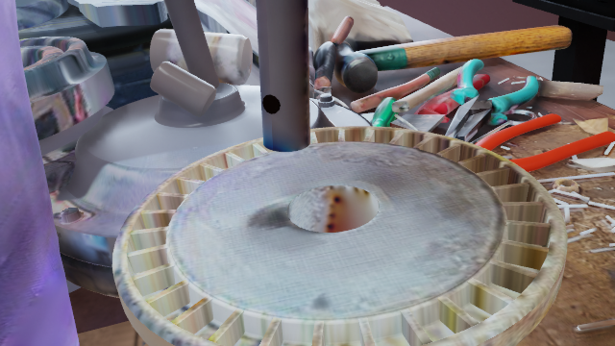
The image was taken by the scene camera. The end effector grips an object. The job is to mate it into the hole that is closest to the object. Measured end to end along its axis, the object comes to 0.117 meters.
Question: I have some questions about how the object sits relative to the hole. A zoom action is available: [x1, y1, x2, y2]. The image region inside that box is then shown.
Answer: [120, 0, 450, 330]
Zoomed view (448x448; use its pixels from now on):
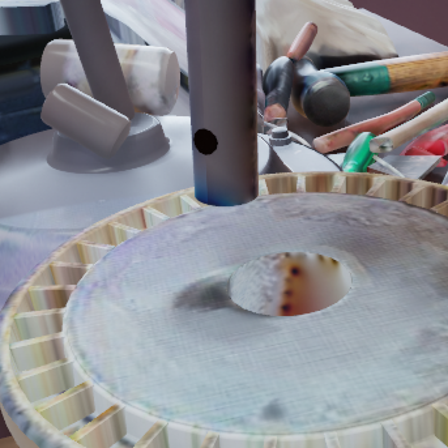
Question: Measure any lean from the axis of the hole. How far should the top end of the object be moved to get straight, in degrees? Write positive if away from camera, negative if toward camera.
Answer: -2.5°
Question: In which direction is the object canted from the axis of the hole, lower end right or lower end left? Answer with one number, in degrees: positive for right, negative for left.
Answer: -4.0
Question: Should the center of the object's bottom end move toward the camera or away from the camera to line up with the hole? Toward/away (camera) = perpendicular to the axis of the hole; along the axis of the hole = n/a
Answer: Toward
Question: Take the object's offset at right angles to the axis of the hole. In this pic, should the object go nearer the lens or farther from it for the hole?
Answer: Nearer
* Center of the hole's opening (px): [289, 281]
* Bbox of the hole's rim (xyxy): [226, 251, 352, 316]
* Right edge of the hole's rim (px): [351, 275]
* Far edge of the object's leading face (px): [226, 184]
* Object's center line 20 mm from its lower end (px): [223, 105]
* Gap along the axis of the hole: 18.0 mm
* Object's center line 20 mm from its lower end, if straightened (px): [216, 106]
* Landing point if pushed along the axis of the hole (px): [234, 267]
